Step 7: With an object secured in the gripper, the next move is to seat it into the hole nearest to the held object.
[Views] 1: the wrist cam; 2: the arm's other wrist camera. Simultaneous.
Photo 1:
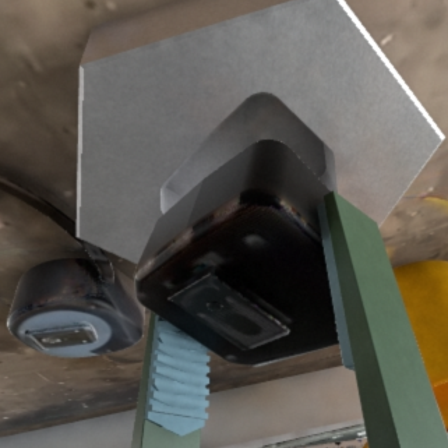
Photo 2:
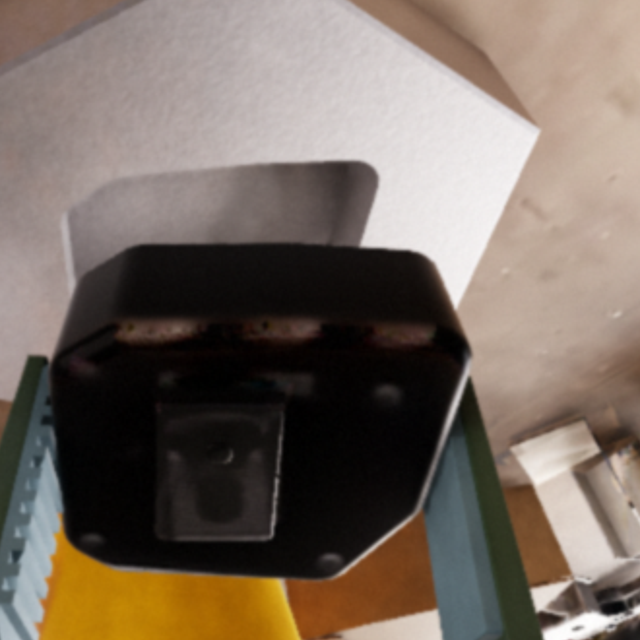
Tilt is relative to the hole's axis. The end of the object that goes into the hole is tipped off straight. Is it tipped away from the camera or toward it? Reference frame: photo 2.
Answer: away

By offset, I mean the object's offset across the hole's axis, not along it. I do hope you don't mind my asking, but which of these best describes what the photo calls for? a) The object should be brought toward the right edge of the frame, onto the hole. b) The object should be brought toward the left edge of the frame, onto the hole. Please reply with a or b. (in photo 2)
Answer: b

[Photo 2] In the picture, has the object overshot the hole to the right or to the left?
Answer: It has overshot to the right.

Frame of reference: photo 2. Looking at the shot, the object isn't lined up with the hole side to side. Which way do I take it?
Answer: Left

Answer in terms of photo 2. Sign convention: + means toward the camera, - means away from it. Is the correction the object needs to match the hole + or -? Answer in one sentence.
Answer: The correction is -.

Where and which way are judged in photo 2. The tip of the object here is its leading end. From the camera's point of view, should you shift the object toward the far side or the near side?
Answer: The far side

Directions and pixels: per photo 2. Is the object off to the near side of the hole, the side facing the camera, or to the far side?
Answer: near

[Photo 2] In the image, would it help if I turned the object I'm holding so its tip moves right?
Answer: No

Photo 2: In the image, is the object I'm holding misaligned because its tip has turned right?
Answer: Yes
